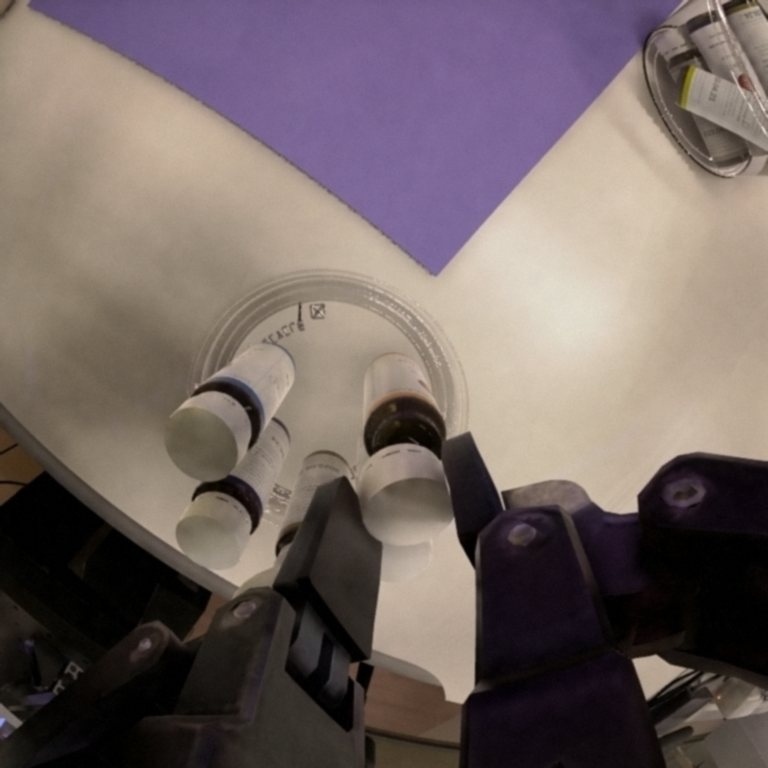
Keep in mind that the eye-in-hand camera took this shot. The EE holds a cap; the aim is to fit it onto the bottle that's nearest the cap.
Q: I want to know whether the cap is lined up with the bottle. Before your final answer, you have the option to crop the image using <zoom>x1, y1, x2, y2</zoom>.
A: <zoom>310, 390, 480, 560</zoom>
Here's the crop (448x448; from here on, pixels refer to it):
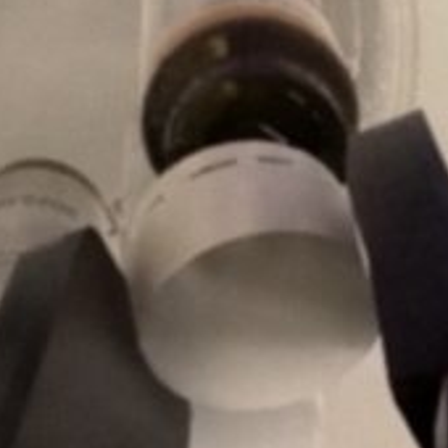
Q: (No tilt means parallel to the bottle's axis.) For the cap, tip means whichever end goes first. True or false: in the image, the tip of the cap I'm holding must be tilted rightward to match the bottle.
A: True
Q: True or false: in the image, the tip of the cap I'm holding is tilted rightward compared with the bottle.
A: False
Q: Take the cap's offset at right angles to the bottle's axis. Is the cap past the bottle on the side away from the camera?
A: Yes
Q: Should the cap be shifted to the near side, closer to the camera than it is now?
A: Yes
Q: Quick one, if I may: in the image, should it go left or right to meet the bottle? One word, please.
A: right
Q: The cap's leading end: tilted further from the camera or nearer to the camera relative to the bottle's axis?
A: nearer
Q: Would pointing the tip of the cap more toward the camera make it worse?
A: Yes
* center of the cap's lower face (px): [240, 231]
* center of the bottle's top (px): [259, 163]
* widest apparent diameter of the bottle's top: 183 px
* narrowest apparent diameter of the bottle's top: 162 px
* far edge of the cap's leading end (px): [253, 309]
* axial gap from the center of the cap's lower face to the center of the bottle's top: 7.5 mm
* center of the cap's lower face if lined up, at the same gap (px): [266, 200]
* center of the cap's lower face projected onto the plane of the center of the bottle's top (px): [234, 193]
